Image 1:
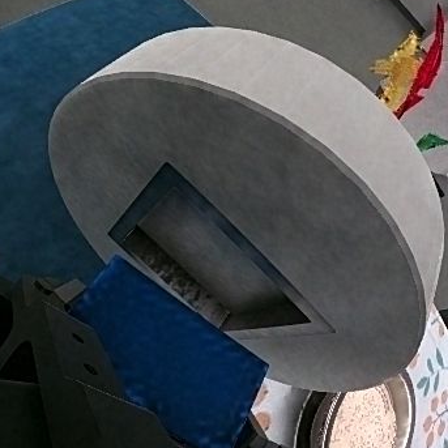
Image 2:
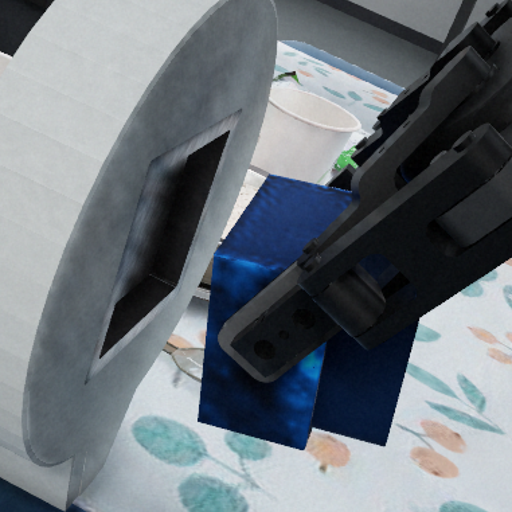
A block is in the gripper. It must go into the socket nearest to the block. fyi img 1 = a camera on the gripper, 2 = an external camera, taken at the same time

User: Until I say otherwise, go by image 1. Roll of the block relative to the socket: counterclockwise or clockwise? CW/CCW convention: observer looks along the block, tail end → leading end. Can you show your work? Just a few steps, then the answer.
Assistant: Across its leading end, its midline runs from (93, 288) to (222, 380)
Matched to the socket, that would run from (96, 285) to (217, 381)
So it's rolled about 6° counterclockwise
Answer: counterclockwise
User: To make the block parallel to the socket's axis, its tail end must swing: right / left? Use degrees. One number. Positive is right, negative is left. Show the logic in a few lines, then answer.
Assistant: Leading end at (159, 336)
20 mm back along its center line: (132, 378)
If it were straight, that would be at (126, 376)
The difference has a component of 5.8 px right
At about 2.7 px/mm, that's 5.8 / 2.7 = 2.1 mm
Its tail end leans asin(2.1 / 20) = 6° that way, so its leading end points left
Answer: -6
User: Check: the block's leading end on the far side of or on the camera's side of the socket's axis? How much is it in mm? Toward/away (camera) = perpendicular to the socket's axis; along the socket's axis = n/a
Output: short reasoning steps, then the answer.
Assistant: Image 1: leading end at (159, 336), socket at (203, 276)
Image 2: leading end at (234, 294), socket at (167, 240)
Let g be the gap along the axis, d the offset away from image 1's camera, and s the offset to the right in image 1
s ≈ 1.1 mm
In image 1 it looks 28.6 mm out along the axis: 0.91 g + 0.42 d = 28.6
In image 2 it looks 6.6 mm across the axis (down is positive): 0.74 d - 0.67 s = 6.6
Solving: g = 26.9 mm, d = 9.9 mm
Answer: far side, 9.9 mm
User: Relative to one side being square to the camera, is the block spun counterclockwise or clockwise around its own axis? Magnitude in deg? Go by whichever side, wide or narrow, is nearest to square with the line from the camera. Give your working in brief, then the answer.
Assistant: Across its leading end, its midline runs from (93, 288) to (222, 380)
Square to the camera, that would run from (91, 294) to (229, 376)
So it's rolled about 12° clockwise
Answer: clockwise, 12°
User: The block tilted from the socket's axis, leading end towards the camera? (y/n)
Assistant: no
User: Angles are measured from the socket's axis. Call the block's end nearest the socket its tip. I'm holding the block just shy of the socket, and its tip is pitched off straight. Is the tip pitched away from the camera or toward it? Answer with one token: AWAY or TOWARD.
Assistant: AWAY
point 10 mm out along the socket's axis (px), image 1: (188, 295)
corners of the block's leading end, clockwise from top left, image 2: (270, 172), (249, 324), (197, 423), (213, 254)
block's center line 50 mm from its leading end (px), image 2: (381, 330)
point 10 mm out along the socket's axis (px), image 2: (193, 253)
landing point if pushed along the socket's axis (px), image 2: (163, 260)
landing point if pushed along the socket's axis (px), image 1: (199, 286)
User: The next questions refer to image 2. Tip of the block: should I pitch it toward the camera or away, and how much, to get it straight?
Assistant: Toward, 3°
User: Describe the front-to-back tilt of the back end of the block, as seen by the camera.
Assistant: Leaning toward the camera
